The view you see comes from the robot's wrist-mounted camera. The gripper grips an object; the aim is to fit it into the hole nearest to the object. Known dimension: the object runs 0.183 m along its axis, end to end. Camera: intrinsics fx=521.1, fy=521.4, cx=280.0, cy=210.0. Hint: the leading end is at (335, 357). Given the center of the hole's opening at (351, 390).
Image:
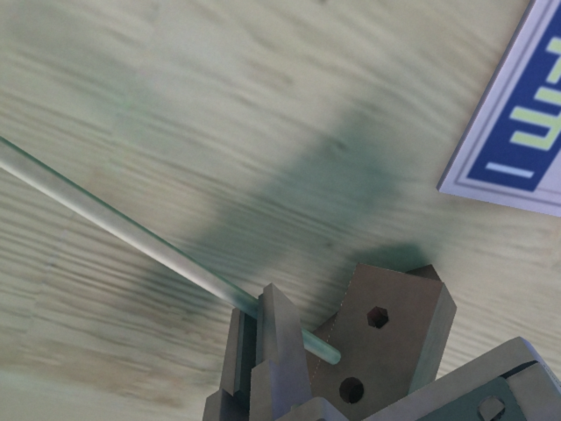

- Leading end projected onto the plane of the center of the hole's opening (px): (345, 365)
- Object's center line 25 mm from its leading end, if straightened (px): (311, 339)
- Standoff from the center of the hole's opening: 12.2 mm
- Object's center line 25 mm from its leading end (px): (301, 336)

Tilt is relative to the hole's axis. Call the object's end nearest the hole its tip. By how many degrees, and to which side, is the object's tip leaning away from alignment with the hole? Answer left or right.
11 degrees, right

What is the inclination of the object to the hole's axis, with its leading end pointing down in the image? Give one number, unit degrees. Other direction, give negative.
+4

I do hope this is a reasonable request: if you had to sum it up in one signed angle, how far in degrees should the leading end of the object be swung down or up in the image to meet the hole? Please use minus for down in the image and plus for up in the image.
+4°

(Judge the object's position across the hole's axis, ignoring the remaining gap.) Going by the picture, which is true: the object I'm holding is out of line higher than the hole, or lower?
higher
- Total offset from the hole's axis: 11.0 mm
